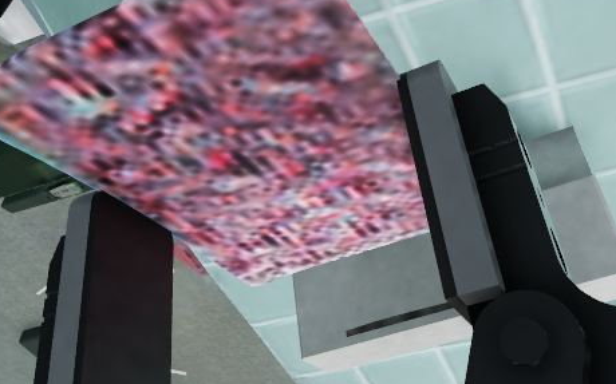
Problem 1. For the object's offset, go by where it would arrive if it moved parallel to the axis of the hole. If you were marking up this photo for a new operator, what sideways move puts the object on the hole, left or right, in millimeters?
Left, 4.0 mm
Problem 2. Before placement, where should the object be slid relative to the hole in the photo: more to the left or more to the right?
It should be slid more to the left.
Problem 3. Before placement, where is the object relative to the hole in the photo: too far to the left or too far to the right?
It's too far to the right.
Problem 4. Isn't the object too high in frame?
No
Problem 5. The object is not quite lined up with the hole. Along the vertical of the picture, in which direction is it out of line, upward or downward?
Downward
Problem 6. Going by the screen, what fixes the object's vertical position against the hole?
Bring it higher
